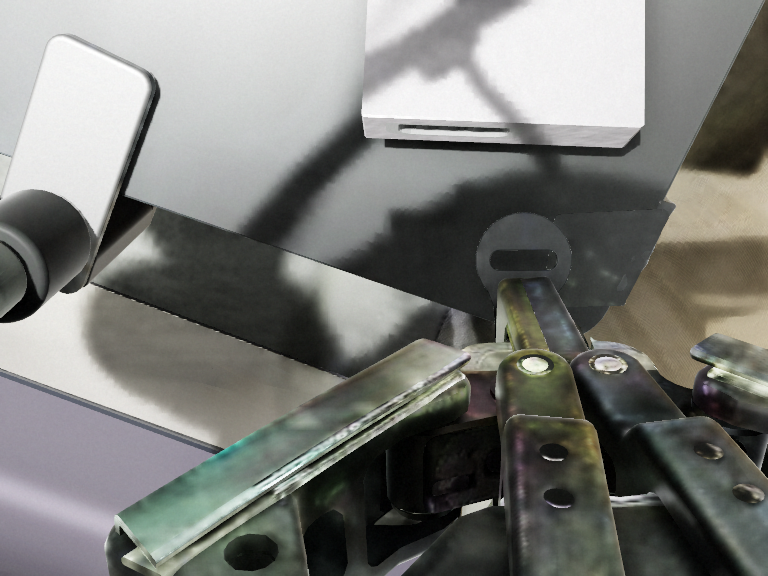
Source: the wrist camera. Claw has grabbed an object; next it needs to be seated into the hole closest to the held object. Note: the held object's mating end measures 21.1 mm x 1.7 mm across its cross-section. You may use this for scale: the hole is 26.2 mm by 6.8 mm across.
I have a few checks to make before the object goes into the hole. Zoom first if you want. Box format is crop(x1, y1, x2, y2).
crop(240, 0, 710, 470)
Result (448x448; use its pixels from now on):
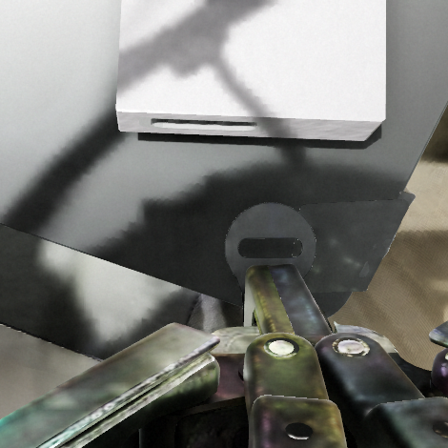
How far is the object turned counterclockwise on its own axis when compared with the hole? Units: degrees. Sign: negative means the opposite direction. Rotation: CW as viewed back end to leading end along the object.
5
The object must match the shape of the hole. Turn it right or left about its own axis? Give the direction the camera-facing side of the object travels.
right
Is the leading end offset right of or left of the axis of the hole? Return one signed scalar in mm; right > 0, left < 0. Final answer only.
16
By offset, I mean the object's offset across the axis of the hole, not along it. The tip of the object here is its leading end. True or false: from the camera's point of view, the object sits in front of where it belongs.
True
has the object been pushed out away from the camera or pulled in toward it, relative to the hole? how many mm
pulled in toward the camera, 7 mm
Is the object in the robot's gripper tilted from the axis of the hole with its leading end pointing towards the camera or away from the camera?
towards
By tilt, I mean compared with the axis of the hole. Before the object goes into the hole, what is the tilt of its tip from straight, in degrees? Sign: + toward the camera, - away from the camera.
+8°
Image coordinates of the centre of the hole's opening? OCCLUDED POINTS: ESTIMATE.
(203, 124)
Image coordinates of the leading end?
(270, 202)
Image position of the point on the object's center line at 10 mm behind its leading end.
(270, 244)
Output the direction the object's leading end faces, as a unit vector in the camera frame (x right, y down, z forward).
[0.00, -1.00, 0.00]
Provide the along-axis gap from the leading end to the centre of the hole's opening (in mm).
21
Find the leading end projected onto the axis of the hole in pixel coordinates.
(200, 206)
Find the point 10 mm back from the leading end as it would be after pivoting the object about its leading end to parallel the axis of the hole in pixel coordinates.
(268, 244)
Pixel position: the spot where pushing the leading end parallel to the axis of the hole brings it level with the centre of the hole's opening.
(272, 116)
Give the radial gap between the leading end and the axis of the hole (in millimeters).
18
